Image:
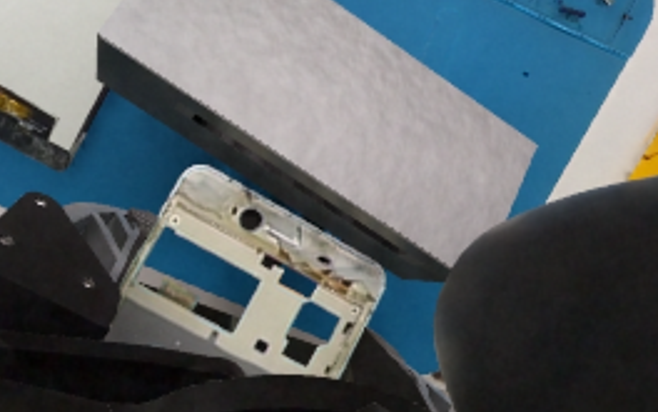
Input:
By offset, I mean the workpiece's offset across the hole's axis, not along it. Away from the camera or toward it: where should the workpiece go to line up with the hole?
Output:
Toward it

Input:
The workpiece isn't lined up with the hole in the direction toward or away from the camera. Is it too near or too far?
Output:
Too far

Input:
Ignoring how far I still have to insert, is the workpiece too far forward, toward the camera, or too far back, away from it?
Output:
It's too far back.

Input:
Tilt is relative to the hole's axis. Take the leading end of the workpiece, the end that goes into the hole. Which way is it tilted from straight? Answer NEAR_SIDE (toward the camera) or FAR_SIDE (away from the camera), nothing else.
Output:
NEAR_SIDE

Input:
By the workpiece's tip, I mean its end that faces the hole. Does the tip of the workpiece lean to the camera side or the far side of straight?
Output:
It leans to the camera side, by 9.0°.
